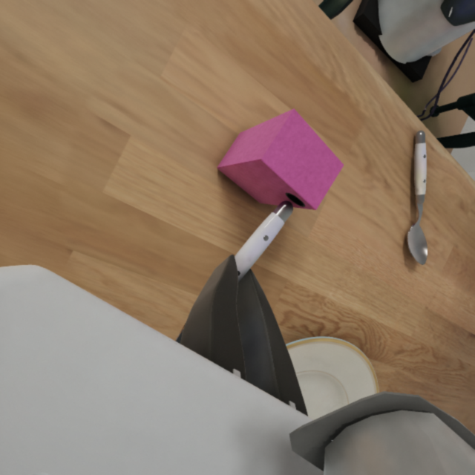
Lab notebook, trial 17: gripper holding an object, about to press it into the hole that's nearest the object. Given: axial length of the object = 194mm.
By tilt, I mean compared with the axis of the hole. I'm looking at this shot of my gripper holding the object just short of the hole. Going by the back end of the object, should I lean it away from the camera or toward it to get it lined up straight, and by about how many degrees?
Away from the camera, 2.0°
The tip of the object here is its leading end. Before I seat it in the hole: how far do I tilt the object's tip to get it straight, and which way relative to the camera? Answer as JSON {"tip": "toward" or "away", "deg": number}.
{"tip": "toward", "deg": 2.0}
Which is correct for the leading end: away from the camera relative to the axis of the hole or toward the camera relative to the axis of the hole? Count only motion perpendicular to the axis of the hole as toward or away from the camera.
away
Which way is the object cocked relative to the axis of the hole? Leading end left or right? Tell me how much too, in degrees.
right, 6.6 deg
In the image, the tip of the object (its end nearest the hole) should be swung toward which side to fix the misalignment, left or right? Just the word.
left
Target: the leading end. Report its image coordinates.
[290, 202]
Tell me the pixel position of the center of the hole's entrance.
[295, 199]
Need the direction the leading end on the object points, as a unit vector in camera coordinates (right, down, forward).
[0.63, -0.77, 0.10]
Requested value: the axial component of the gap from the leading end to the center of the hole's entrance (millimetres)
1.4 mm
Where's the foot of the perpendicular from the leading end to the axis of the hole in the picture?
[294, 201]
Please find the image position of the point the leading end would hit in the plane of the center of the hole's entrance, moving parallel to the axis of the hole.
[291, 201]
